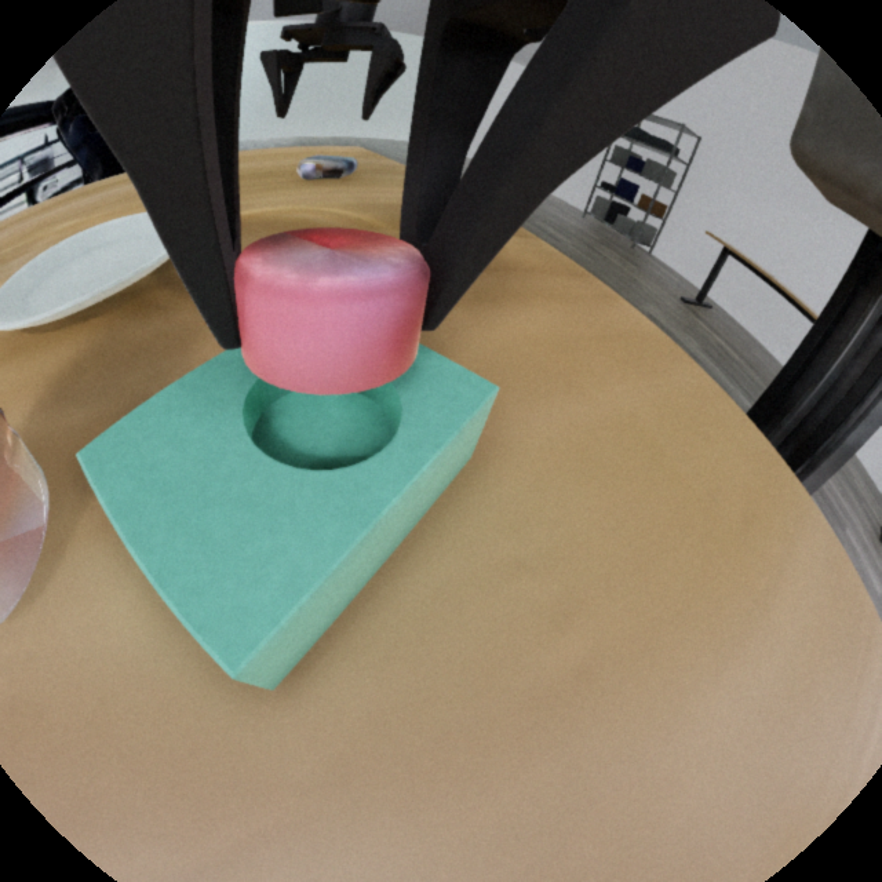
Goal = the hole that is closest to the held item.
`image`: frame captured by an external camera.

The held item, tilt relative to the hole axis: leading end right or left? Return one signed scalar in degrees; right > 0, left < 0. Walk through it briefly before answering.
Leading end at [329, 339]
10 mm back along its center line: [330, 288]
If it were straight, that would be at [330, 290]
The difference has a component of 0.0 px right
At about 5.95 px/mm, that's 0.0 / 5.95 = 0.0 mm
Its rear end leans asin(0.0 / 10) = 0° that way
=> 0
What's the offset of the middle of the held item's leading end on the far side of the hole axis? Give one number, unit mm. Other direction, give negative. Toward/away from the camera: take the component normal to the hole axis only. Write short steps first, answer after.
Leading end at [329, 339], hole at [321, 403]
Gap along the axis ≈ 16.0 mm
Pushed straight in, it lands at [329, 402]
Its miss has a component of 1.3 px farther from the camera
Scale that way ≈ 3.33 px/mm
Offset = 1.3 / 3.33 = 0.4 mm
=> 0.4
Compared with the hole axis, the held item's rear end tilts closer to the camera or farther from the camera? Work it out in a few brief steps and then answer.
If it were straight, the held item would be seen about 55° from end-on
It's seen about 59° from end-on
Its rear end leans 59 - 55 = 4° farther from the camera, so its leading end points closer to the camera
=> Farther
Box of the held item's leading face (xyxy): [241, 301, 417, 394]
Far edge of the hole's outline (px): [321, 354]
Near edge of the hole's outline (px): [324, 471]
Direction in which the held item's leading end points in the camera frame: [-0.18, 0.69, 0.70]
